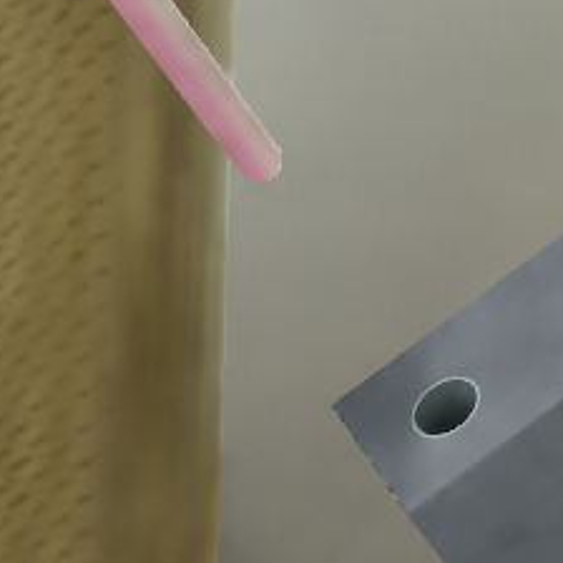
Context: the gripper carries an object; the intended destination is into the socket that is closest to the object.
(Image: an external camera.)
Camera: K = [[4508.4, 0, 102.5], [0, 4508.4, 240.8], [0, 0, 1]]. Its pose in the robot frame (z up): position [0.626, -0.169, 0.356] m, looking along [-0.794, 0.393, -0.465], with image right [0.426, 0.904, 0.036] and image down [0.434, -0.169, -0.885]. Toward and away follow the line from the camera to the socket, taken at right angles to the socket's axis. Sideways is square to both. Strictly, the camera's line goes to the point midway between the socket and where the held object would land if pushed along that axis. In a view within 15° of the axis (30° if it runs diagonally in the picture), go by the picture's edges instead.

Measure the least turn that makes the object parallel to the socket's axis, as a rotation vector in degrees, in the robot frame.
[0, 1, 0]
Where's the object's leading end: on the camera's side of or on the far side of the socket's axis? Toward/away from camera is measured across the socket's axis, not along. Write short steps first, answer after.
Leading end at (267, 171), socket at (445, 407)
Gap along the axis ≈ 42.3 mm
Pushed straight in, it lands at (433, 393)
Its miss has a component of 18.4 px away from the camera
Scale that way ≈ 5.54 px/mm
Offset = 18.4 / 5.54 = 3.3 mm
So: far side
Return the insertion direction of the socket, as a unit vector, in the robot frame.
[0.00, 0.58, -0.81]
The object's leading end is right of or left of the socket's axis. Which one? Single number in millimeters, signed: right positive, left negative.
-0.1
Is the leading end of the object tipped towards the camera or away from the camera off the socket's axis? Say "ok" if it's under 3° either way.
ok
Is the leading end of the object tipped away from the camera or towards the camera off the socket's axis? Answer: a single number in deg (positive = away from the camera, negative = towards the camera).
-1
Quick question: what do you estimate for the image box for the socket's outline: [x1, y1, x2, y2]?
[414, 379, 476, 435]
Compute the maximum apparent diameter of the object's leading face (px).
45
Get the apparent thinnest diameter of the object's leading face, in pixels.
27
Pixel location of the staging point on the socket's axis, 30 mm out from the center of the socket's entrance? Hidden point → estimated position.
(328, 251)
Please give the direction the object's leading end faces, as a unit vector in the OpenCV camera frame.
[0.50, 0.63, 0.59]
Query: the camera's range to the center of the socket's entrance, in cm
54.1 cm
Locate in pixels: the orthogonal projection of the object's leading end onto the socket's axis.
(278, 184)
